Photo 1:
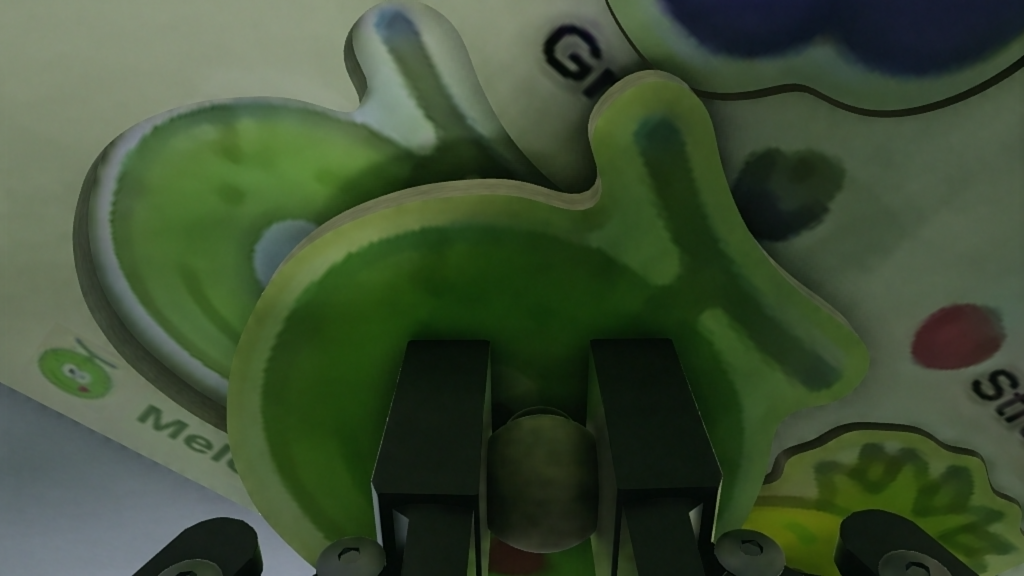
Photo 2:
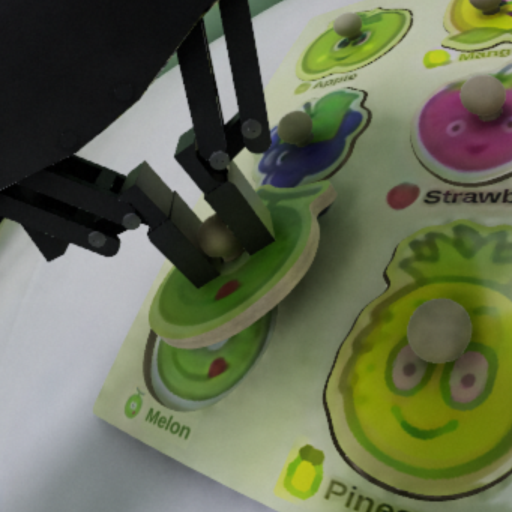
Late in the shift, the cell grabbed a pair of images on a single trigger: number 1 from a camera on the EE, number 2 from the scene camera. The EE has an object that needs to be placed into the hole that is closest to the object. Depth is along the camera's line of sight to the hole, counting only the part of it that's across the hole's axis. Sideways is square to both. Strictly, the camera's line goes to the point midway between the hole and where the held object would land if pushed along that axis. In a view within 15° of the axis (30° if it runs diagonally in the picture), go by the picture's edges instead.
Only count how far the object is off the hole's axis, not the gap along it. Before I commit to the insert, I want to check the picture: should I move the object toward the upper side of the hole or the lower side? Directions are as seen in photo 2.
Move it toward the lower side in the picture.
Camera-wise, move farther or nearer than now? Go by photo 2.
Farther
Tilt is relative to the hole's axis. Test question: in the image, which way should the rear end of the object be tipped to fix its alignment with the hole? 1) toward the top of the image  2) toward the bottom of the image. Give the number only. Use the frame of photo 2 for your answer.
2
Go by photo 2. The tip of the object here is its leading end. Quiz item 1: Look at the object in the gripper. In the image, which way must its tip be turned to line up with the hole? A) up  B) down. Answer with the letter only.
A
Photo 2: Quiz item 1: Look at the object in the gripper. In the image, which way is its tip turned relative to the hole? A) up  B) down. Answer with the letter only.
B
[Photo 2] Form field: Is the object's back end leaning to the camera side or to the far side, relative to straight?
The back end leans 9° to the far side.
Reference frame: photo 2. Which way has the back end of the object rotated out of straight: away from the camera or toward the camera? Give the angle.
Away from the camera, 9°
